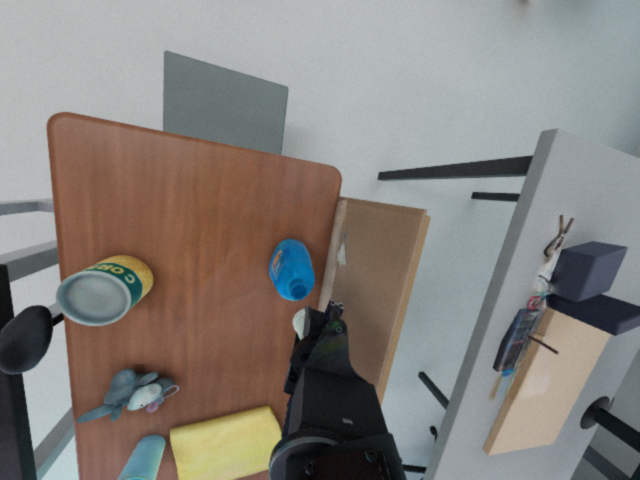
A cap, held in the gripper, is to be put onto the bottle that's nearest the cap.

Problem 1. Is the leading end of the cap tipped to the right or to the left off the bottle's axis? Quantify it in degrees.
1° left

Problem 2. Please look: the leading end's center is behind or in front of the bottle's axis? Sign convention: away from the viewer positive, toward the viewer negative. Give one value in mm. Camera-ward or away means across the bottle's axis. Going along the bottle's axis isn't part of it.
13
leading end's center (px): [305, 319]
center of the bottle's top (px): [299, 291]
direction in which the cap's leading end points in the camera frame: [-0.28, -0.30, 0.91]
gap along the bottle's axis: 31 mm
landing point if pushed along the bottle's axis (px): [300, 302]
